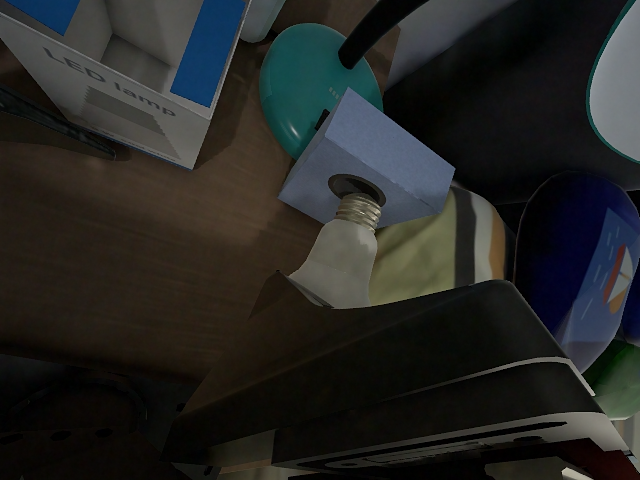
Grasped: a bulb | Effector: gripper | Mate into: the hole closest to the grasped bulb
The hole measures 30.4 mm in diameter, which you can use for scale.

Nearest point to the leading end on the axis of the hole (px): (355, 194)
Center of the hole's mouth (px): (356, 192)
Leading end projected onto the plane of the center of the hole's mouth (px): (365, 194)
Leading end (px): (364, 195)
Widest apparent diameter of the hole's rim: 49 px
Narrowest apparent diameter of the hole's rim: 23 px
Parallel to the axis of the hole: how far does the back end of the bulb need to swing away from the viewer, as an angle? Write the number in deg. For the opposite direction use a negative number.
-6
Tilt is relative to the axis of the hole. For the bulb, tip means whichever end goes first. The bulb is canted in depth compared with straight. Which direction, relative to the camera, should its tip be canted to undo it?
Away from the camera
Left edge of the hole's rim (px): (333, 183)
